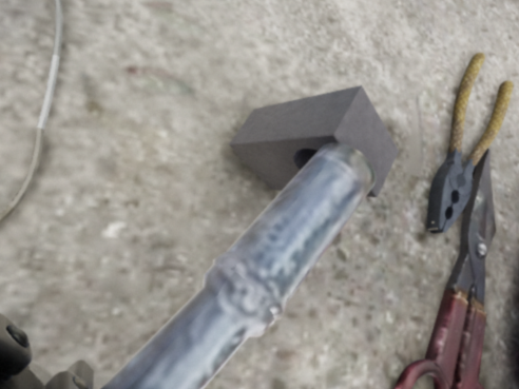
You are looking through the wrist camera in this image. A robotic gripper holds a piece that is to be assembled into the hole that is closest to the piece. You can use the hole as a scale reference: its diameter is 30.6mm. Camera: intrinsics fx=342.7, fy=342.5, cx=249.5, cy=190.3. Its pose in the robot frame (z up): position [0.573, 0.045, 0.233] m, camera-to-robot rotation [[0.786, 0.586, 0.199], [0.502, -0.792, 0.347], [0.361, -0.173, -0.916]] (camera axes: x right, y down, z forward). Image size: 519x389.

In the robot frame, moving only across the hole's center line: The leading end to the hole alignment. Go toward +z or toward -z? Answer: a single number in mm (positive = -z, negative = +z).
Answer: 20
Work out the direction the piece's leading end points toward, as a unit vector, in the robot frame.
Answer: [0.20, 0.98, -0.07]
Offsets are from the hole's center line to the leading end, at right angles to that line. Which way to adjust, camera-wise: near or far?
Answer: Far.
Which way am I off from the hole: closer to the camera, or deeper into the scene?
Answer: Closer to the camera.
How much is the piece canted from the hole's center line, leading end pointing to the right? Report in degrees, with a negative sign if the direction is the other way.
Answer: 9
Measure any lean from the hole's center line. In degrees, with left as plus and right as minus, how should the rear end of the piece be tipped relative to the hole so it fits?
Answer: -9°
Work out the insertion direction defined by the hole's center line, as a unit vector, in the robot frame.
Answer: [0.00, 1.00, 0.00]
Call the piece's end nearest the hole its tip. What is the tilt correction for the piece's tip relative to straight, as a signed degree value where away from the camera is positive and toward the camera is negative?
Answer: -8°
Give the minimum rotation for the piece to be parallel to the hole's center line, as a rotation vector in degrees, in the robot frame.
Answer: [4, 0, 11]
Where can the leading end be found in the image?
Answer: (345, 168)
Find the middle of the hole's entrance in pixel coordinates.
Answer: (320, 168)
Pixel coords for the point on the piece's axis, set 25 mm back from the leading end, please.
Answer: (316, 204)
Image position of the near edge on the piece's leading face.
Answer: (357, 149)
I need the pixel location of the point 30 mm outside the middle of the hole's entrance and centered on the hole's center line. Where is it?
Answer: (293, 215)
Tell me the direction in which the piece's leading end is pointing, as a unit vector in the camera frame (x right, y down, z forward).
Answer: [0.62, -0.65, 0.44]
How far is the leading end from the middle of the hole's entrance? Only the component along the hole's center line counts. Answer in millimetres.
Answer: 4 mm
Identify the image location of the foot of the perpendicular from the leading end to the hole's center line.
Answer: (316, 174)
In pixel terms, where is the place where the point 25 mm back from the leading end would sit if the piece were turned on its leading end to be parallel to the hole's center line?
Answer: (321, 212)
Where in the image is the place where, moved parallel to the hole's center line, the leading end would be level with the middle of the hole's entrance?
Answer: (348, 162)
